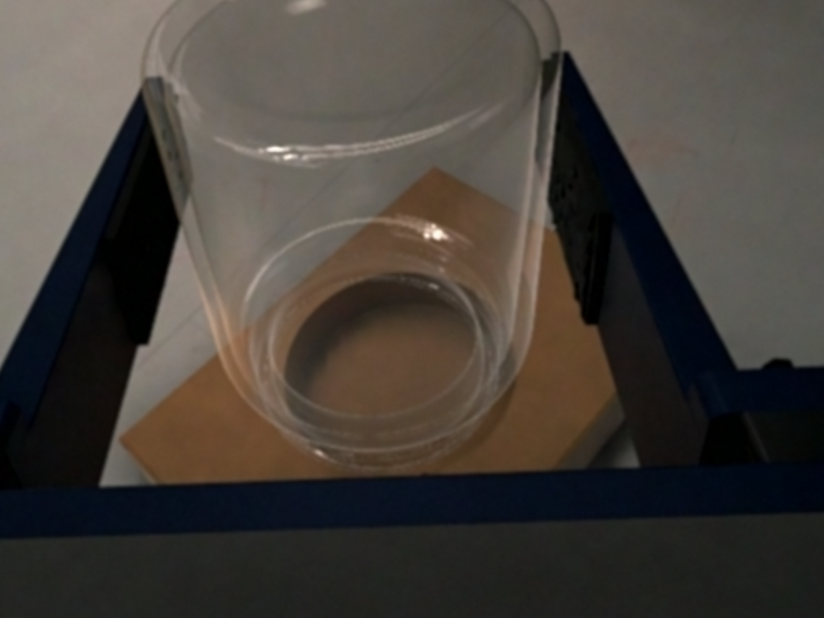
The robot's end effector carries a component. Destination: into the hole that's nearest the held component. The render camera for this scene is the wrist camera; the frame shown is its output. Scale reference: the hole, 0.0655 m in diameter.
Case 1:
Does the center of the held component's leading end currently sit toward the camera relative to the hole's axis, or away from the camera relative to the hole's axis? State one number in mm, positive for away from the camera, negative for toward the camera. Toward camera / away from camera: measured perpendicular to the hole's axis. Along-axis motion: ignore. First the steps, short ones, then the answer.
Bottom at (377, 364), hole at (397, 364)
Gap along the axis ≈ 19.7 mm
Pushed straight in, it lands at (387, 404)
Its miss has a component of 36.7 px toward the camera
Scale that way ≈ 3.17 px/mm
Offset = 36.7 / 3.17 = 11.6 mm
=> -11.6
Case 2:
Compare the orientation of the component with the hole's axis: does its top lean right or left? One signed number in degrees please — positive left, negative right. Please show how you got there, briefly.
Bottom at (377, 364)
50 mm back along its center line: (366, 227)
If it were straight, that would be at (345, 235)
The difference has a component of 21.6 px right
At about 4.59 px/mm, that's 21.6 / 4.59 = 4.7 mm
Its top leans asin(4.7 / 50) = 5° that way, so its bottom points left
=> -5
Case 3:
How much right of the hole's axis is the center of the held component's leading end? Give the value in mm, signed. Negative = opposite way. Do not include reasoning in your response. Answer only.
-5.2
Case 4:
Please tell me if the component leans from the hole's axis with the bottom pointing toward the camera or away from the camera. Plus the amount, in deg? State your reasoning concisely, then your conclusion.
If it were straight, the component would be seen about 34° from end-on
It's seen about 35° from end-on
Its top leans 35 - 34 = 1° away from the camera, so its bottom points toward the camera
=> toward, 1 degree
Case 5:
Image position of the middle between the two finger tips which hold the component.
(358, 120)
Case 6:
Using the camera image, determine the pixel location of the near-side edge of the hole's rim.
(423, 472)
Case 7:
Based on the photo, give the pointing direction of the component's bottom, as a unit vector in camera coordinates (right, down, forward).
[0.07, 0.76, 0.65]
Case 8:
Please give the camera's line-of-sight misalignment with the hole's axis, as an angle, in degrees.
34 degrees
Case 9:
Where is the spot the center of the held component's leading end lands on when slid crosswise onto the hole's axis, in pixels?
(388, 323)
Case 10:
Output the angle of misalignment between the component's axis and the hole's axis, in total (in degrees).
6 degrees
